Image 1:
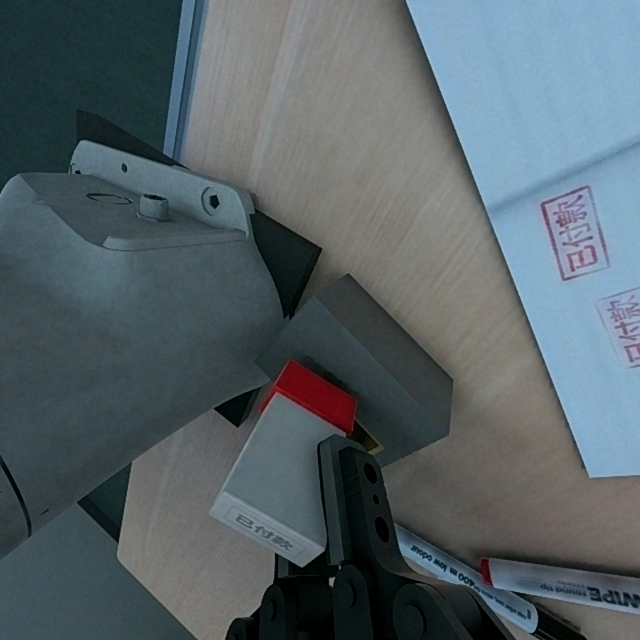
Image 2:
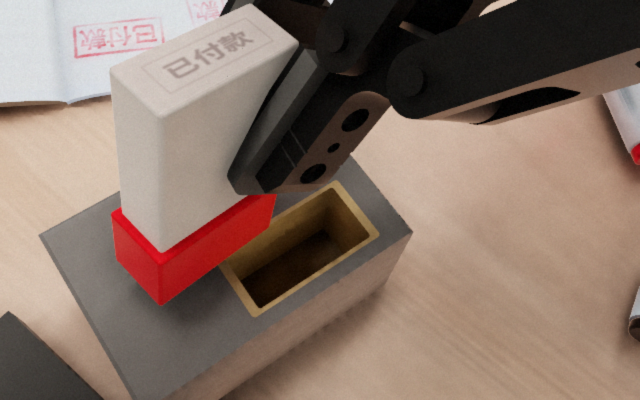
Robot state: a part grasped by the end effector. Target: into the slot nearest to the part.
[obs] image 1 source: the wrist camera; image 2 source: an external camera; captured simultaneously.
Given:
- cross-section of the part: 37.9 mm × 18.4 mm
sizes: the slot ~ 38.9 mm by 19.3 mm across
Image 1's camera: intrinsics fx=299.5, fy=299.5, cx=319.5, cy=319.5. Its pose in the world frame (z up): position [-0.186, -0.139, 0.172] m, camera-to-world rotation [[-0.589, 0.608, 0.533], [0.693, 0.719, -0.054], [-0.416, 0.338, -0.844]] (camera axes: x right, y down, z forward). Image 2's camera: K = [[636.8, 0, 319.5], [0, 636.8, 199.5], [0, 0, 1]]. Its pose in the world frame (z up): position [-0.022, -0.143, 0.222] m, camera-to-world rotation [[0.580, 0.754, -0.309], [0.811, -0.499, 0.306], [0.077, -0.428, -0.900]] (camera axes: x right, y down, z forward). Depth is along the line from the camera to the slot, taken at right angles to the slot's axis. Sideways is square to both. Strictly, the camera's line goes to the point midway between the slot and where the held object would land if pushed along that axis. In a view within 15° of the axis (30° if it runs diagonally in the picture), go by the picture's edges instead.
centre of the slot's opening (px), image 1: [341, 425]
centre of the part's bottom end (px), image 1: [315, 390]
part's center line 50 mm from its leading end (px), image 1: [282, 483]
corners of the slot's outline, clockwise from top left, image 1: [306, 407], [327, 390], [379, 445], [355, 459]
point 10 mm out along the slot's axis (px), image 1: [334, 438]
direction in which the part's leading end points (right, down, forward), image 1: [0.21, -0.43, 0.88]
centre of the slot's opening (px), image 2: [297, 245]
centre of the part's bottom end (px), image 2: [195, 242]
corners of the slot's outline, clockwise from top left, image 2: [221, 254], [332, 186], [371, 236], [259, 309]
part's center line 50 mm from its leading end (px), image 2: [205, 113]
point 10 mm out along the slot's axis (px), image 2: [299, 231]
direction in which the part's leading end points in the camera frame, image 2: [-0.19, 0.58, 0.79]
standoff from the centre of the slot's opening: 1.03 cm
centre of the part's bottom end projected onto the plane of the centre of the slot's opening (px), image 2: [199, 255]
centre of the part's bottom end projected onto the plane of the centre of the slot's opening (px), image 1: [323, 380]
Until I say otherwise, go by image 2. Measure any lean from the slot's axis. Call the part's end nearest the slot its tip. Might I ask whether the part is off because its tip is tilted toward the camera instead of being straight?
Yes
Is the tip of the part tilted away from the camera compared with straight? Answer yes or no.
no
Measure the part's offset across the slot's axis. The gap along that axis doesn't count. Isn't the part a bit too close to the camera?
Yes
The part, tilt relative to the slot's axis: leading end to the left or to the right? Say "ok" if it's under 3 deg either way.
left
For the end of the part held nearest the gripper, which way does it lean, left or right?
right
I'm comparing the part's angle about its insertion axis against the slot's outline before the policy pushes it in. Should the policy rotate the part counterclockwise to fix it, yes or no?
No.
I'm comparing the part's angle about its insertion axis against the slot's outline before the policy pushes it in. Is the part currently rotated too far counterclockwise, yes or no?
Yes.
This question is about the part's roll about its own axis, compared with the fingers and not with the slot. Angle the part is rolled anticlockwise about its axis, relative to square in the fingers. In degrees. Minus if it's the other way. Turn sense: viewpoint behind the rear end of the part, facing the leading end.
16
